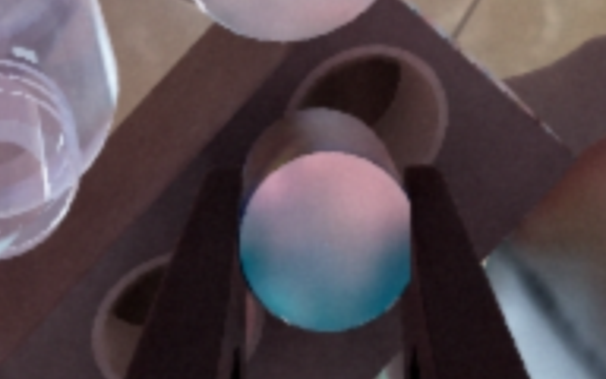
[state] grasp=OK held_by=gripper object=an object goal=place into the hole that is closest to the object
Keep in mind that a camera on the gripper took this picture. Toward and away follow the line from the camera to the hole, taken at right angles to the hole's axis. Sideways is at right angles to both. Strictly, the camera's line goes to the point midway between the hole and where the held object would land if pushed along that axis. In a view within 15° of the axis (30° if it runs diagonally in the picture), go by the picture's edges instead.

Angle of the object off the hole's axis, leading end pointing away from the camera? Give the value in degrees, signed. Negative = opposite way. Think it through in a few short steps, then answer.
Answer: Leading end at (318, 185)
20 mm back along its center line: (328, 236)
If it were straight, that would be at (375, 289)
The difference has a component of 62.2 px closer to the camera
At about 9.0 px/mm, that's 62.2 / 9.0 = 6.9 mm
Its rear end leans asin(6.9 / 20) = 20° that way, so its leading end points farther from the camera
Answer: +20

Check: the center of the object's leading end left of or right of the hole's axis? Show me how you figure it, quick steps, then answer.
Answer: Leading end at (318, 185), hole at (366, 126)
Gap along the axis ≈ 4.3 mm
Pushed straight in, it lands at (307, 166)
Its miss has a component of 70.6 px left
Scale that way ≈ 9.01 px/mm
Offset = 70.6 / 9.01 = 7.8 mm
Answer: Left

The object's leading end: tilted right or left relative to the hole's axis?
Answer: Right
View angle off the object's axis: 14°
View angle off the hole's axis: 32°
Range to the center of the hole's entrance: 14.0 cm
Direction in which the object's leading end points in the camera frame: [-0.05, 0.00, 1.00]
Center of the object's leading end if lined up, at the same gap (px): (378, 144)
